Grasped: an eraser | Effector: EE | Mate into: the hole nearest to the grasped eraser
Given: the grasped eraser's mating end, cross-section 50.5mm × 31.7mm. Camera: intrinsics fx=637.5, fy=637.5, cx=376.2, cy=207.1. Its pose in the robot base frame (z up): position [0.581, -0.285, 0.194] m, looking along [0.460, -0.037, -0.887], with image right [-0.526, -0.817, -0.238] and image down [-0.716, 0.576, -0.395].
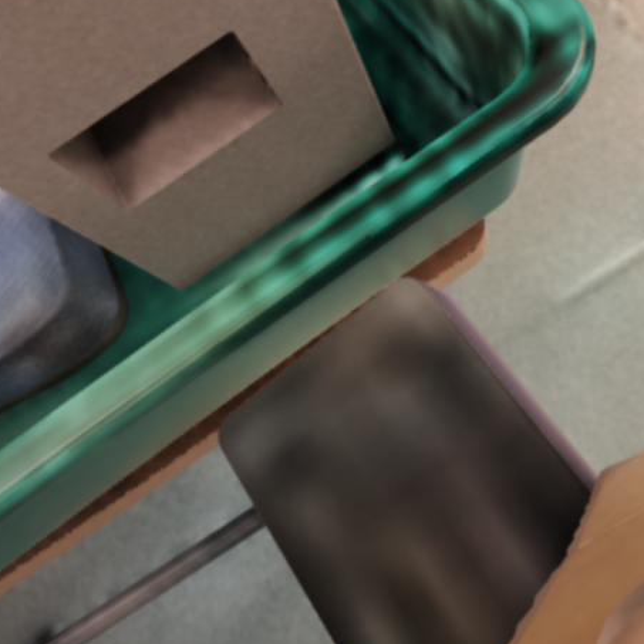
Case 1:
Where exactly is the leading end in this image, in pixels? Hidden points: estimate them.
(334, 349)
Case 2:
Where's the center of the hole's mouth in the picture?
(176, 127)
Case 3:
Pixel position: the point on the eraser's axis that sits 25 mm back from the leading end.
(405, 452)
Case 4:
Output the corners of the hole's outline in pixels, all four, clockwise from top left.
(46, 155), (232, 29), (283, 105), (128, 211)
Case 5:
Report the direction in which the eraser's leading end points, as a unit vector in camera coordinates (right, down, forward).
[-0.58, -0.74, 0.34]
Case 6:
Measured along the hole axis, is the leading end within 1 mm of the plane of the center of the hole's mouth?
No
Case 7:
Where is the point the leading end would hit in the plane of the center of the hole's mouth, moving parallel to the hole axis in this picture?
(203, 132)
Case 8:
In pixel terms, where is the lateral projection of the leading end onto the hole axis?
(307, 354)
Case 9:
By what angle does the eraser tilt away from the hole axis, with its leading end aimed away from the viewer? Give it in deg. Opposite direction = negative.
-7
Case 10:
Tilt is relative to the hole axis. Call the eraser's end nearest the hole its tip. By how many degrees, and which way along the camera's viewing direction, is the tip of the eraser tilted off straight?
7° toward the camera
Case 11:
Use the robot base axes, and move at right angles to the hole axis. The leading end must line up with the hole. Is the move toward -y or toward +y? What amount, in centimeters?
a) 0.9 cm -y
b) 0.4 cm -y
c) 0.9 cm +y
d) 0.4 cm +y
d
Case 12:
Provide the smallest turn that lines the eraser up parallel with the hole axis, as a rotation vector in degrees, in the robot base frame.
[0, 8, -2]
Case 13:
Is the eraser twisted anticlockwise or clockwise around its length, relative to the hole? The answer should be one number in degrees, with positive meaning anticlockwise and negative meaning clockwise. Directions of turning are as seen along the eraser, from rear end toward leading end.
9
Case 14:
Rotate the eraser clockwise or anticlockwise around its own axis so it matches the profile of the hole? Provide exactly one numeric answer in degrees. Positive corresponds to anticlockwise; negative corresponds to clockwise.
-9
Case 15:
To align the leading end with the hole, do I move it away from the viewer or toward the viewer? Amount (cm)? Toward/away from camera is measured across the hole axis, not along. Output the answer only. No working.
0.6 cm toward
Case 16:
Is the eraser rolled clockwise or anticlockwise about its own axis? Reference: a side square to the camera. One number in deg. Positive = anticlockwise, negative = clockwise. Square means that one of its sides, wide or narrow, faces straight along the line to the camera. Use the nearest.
17
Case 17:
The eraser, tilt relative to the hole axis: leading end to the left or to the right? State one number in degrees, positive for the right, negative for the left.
-3
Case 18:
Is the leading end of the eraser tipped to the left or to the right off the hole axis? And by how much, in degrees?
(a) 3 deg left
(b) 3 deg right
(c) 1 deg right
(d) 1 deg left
a
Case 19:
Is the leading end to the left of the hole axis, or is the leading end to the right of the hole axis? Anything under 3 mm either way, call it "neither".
Right
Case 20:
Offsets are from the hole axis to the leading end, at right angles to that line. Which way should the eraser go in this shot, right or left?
It should go left.
